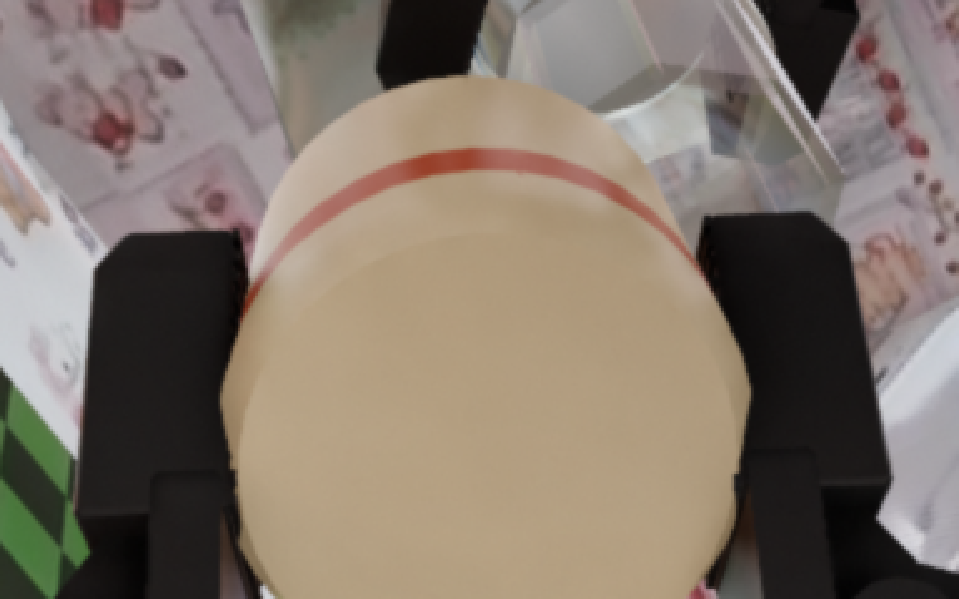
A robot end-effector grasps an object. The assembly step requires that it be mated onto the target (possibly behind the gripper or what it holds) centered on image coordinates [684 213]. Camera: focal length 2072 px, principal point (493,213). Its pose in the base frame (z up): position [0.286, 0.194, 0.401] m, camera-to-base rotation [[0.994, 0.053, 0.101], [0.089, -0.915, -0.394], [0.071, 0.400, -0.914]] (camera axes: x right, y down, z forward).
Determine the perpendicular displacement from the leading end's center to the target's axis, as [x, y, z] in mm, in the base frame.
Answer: [17.0, 1.6, 0.0]
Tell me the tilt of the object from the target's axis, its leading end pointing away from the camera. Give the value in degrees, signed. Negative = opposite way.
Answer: 6
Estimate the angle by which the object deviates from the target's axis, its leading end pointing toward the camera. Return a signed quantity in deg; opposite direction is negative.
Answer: -6
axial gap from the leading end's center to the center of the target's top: 10.6 mm
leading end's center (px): (466,283)
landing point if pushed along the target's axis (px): (458,221)
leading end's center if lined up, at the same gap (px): (708,274)
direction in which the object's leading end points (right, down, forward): [-0.05, -0.30, 0.95]
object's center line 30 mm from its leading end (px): (488,461)
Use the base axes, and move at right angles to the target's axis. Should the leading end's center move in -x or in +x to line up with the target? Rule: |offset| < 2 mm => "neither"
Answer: +x
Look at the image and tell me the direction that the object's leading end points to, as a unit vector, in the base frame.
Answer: [0.03, -0.10, -0.99]
